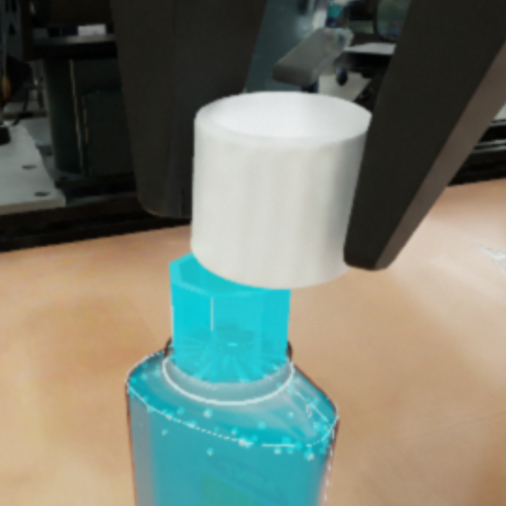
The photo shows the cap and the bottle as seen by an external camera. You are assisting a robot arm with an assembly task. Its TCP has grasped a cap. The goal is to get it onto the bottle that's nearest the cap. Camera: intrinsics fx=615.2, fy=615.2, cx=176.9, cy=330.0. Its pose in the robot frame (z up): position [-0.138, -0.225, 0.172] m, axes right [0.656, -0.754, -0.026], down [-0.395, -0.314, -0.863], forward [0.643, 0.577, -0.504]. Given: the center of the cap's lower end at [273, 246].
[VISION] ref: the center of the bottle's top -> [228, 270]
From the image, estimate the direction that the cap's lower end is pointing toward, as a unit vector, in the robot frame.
[0.06, 0.06, -1.00]

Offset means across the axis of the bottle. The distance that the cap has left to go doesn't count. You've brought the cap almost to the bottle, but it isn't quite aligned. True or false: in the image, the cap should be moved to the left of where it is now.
True

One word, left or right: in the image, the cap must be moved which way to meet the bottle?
left

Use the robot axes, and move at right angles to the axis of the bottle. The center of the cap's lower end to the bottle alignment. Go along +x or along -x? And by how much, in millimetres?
3.6 mm -x

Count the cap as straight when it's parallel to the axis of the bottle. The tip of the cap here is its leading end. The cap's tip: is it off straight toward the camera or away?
Away, by 5°.

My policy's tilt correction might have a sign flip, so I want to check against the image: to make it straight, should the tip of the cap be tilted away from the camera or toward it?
The tip should be tilted toward the camera.

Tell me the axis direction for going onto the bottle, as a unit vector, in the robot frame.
[0.00, 0.00, -1.00]

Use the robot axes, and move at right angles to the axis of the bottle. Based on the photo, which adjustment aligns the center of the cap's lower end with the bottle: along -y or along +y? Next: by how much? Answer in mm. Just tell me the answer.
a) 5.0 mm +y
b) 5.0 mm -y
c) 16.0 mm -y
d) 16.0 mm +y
a

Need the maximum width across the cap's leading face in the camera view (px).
168

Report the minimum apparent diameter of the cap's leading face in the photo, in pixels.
77

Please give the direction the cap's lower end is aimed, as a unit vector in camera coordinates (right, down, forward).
[0.02, 0.82, 0.58]

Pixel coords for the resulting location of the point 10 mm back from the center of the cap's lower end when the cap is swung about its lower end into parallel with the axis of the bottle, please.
[277, 175]

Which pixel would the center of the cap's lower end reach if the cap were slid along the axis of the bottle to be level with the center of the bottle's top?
[272, 271]

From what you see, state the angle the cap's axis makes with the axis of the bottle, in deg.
5
